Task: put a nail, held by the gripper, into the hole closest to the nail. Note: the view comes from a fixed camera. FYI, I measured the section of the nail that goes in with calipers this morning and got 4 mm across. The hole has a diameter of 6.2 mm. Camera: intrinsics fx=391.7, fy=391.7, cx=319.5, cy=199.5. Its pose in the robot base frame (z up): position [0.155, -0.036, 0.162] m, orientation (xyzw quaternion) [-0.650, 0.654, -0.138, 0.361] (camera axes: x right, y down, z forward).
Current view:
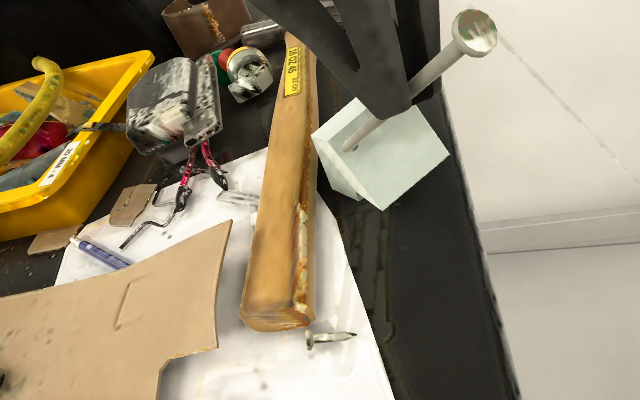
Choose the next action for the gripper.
Tilt the nail's rear end 6 deg left and 20 deg toward the bottom of the picture, pivoting on its leading end. Shift the nail 4.0 mm right and 2.7 mm toward the top of the picture. Then push it straight in.
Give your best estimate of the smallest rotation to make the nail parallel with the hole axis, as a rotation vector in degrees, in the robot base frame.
[1, -17, -12]
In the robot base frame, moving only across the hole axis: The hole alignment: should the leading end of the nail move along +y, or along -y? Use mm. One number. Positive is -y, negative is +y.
+4.0
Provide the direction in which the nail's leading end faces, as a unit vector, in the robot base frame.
[0.49, 0.53, -0.70]
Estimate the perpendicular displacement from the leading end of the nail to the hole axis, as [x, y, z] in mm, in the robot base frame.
[2.5, -4.0, 0.6]
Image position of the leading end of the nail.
(342, 151)
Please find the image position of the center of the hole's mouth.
(351, 144)
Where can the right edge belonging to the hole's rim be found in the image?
(358, 144)
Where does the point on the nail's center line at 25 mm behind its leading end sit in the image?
(363, 131)
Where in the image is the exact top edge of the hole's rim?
(351, 136)
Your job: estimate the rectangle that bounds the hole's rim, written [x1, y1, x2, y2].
[344, 136, 358, 151]
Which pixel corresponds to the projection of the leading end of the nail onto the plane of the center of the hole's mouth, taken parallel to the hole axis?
(341, 150)
